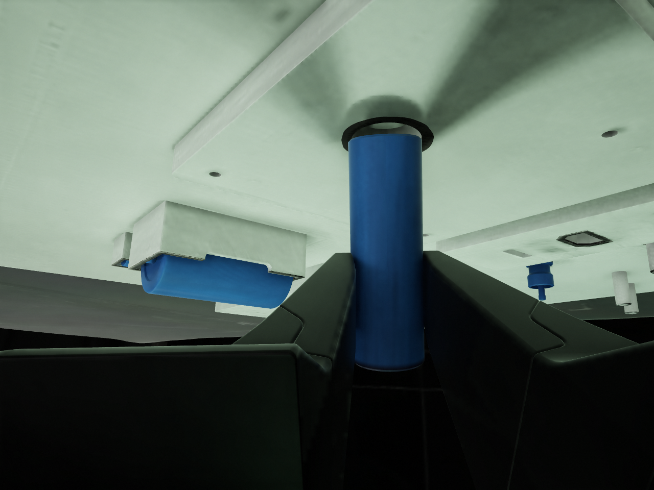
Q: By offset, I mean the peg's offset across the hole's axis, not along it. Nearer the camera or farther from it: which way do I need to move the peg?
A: Farther from it.
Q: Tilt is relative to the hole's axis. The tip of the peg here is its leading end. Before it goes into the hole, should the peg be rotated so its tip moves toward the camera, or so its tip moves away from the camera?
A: It should be rotated so its tip moves away from the camera.
